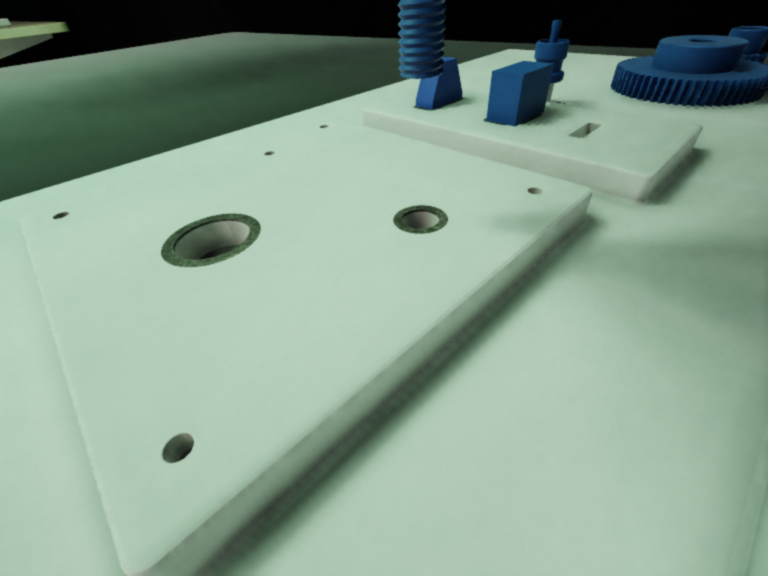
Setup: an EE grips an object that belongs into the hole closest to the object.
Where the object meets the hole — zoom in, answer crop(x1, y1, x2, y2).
crop(280, 0, 650, 370)
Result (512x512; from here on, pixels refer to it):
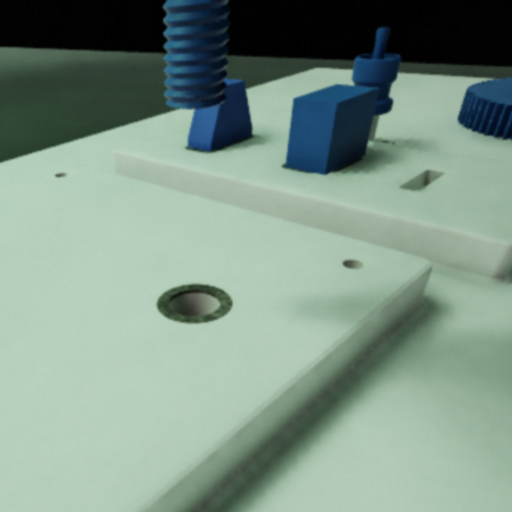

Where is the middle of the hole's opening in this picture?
(194, 302)

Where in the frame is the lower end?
(195, 101)

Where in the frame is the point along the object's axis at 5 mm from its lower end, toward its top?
(195, 56)

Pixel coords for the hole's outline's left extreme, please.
(168, 302)

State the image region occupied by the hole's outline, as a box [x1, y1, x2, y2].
[168, 289, 220, 316]

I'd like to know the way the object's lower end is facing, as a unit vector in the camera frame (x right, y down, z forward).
[0.06, 0.73, 0.68]

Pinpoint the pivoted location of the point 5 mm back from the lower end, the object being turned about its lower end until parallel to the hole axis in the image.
(195, 56)

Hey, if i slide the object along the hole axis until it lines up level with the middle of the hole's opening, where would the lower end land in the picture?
(194, 295)

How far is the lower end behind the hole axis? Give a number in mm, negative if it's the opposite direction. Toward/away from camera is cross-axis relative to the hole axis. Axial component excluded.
2.4

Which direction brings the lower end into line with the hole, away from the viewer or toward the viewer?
Toward

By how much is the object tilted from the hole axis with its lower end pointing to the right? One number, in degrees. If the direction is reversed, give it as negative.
0

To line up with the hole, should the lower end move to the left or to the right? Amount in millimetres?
0.0 mm

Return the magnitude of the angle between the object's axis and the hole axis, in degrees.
1°
